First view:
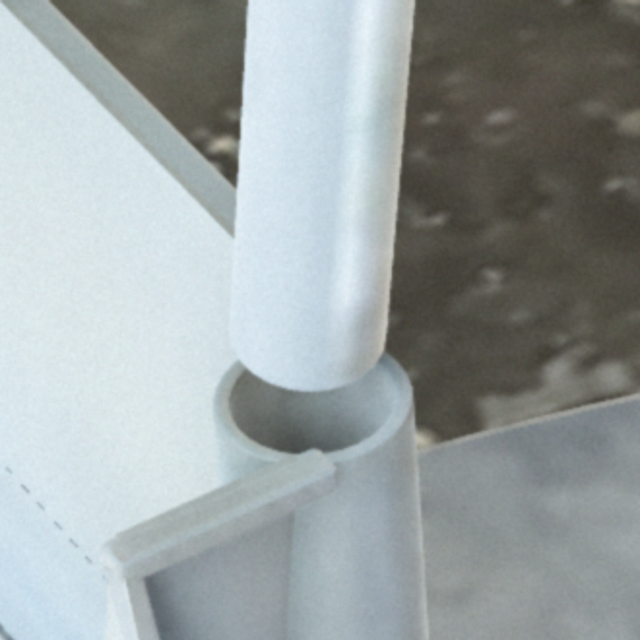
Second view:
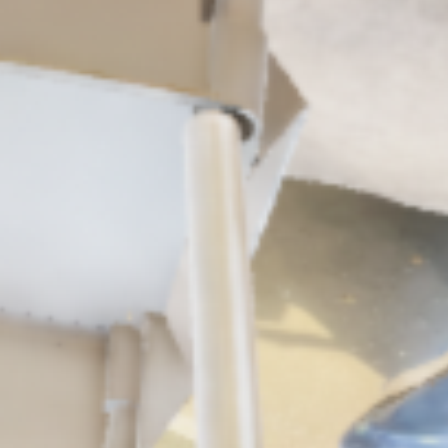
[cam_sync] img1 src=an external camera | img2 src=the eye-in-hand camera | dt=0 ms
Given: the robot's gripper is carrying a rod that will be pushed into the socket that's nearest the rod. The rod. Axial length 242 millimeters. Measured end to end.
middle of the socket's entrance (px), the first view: (312, 398)
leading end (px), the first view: (307, 335)
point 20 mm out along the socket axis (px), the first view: (299, 229)
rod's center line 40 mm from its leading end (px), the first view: (330, 17)
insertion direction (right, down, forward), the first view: [0.09, 0.73, 0.67]
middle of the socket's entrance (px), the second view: (226, 126)
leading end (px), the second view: (210, 129)
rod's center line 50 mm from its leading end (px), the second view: (221, 294)
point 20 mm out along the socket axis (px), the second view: (218, 187)
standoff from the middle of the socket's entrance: 3.6 mm
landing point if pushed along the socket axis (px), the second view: (212, 118)
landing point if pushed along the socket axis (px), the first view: (309, 365)

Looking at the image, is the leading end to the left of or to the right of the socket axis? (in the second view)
left

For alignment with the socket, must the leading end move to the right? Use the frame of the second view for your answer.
yes

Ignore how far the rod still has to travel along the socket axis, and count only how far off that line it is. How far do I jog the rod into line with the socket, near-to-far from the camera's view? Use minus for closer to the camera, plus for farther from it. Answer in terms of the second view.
+2.6 mm

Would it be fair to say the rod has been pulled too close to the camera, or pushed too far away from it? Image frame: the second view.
pulled

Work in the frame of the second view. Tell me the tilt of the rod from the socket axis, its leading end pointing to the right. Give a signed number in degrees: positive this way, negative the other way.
-9

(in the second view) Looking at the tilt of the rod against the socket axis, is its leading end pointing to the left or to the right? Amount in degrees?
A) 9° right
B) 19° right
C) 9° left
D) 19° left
C

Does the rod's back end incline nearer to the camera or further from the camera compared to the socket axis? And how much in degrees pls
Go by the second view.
nearer, 1°

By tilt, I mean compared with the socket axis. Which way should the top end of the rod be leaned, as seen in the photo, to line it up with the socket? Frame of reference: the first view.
Left

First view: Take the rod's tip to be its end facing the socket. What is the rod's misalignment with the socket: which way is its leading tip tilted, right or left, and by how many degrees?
Left, 6 degrees
